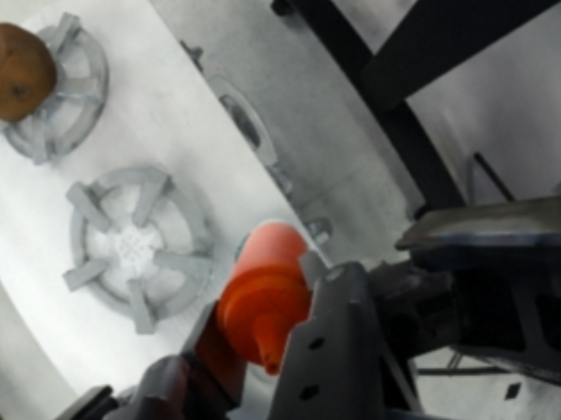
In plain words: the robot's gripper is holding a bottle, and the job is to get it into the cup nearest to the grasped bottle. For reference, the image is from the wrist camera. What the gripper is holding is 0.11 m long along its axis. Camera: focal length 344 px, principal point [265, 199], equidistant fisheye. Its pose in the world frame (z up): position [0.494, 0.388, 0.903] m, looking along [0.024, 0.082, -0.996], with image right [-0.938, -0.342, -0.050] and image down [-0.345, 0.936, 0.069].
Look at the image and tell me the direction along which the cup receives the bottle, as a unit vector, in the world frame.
[0.00, 0.00, -1.00]

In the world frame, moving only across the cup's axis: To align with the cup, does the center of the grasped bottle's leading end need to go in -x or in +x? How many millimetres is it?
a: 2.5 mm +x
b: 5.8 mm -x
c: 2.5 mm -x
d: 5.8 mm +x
c

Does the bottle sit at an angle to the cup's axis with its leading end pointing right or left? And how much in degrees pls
Left, 1°

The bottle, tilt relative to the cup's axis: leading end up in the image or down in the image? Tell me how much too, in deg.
Up, 1°

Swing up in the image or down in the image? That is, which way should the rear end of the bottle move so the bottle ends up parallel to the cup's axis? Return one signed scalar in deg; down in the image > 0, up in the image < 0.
-1

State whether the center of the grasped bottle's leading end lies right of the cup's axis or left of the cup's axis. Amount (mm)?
Right, 1.3 mm

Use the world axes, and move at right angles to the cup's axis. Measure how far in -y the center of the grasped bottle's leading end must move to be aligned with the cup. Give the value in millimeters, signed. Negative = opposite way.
-10.7

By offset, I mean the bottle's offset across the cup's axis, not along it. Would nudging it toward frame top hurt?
Yes

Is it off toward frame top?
Yes

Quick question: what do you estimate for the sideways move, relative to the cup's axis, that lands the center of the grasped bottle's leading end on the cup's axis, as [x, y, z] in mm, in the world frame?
[-2.5, 10.7, 0.0]

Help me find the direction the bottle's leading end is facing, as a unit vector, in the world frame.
[0.02, -0.02, -1.00]

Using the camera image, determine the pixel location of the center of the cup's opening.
[273, 265]

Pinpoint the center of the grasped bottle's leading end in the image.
[275, 253]

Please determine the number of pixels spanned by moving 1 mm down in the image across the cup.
1.6

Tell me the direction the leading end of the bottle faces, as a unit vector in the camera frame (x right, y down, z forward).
[0.04, -0.09, 1.00]

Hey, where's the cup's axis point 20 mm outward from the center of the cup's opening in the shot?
[272, 274]

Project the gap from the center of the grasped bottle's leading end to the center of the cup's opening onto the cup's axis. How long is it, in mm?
Unclear from nearly end-on: roughly 5 to 27 mm. A side view would help.

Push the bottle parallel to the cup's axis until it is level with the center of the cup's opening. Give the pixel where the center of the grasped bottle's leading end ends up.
[276, 247]
